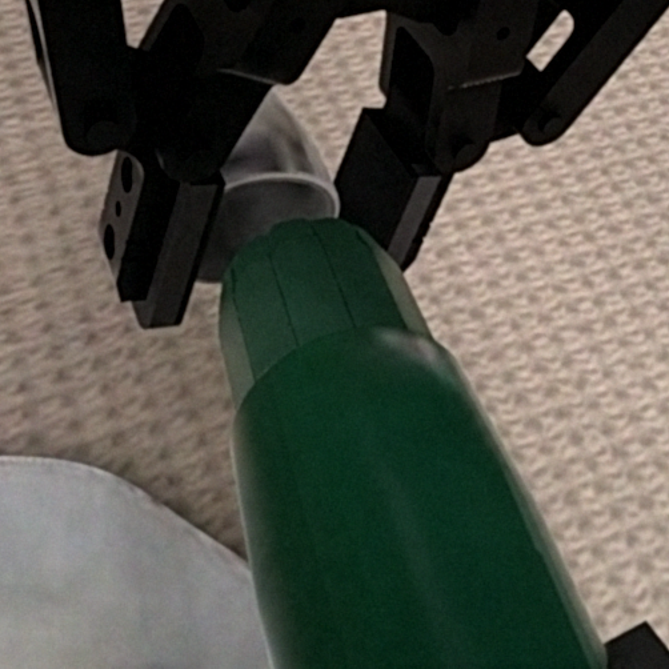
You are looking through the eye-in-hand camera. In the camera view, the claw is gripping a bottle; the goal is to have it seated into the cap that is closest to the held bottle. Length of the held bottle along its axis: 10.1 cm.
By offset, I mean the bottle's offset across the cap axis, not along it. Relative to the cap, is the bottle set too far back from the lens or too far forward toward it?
Too far forward toward the lens, 19.9 mm.

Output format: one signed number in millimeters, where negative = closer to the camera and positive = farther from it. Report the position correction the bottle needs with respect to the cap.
19.9

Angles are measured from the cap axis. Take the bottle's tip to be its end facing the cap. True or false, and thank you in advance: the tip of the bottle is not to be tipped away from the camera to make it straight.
True

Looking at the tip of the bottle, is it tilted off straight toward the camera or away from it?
Away

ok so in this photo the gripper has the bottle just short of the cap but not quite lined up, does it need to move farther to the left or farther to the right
farther to the left
